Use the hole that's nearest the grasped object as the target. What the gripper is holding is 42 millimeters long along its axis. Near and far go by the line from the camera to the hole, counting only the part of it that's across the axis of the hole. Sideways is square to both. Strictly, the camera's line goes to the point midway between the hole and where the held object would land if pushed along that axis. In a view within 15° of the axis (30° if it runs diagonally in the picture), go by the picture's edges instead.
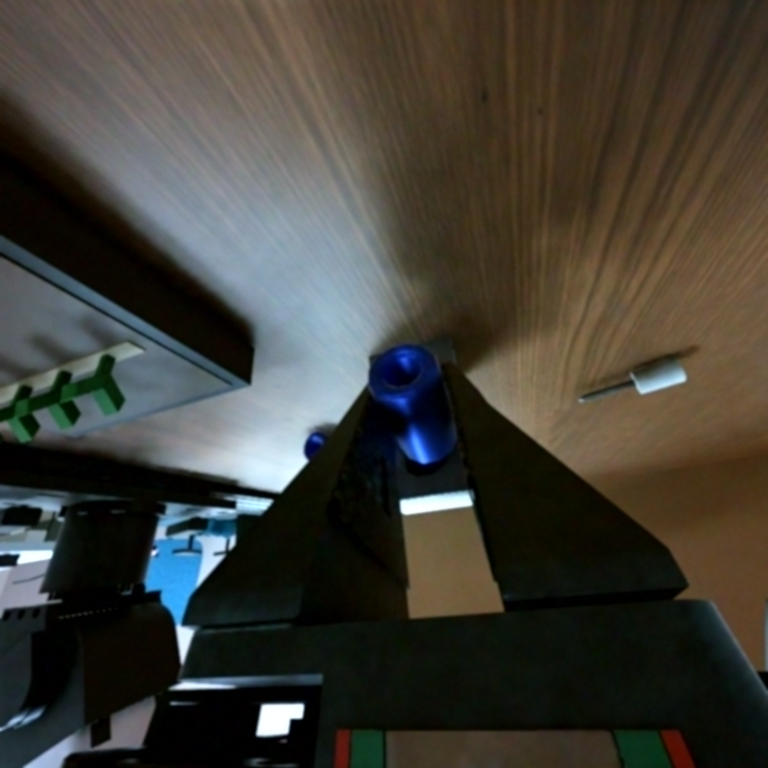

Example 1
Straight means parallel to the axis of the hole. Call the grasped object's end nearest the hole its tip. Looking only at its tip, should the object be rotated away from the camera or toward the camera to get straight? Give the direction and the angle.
Away from the camera, 14°

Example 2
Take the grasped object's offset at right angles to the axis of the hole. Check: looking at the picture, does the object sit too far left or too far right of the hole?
Too far right

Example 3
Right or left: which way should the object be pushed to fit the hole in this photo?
It should be pushed to the left.

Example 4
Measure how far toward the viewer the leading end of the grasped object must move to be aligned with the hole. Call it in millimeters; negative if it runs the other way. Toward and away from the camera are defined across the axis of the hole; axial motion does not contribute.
+0.2

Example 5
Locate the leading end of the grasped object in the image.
(428, 438)

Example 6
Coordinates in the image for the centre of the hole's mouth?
(420, 446)

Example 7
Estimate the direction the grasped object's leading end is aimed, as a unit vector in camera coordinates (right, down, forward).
[0.30, 0.63, 0.72]

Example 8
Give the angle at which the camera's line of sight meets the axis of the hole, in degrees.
18 deg

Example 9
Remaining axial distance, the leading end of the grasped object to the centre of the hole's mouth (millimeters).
3.5 mm

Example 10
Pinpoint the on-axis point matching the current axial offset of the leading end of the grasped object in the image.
(419, 444)

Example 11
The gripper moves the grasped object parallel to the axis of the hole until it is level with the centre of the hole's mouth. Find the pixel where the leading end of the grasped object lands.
(430, 440)
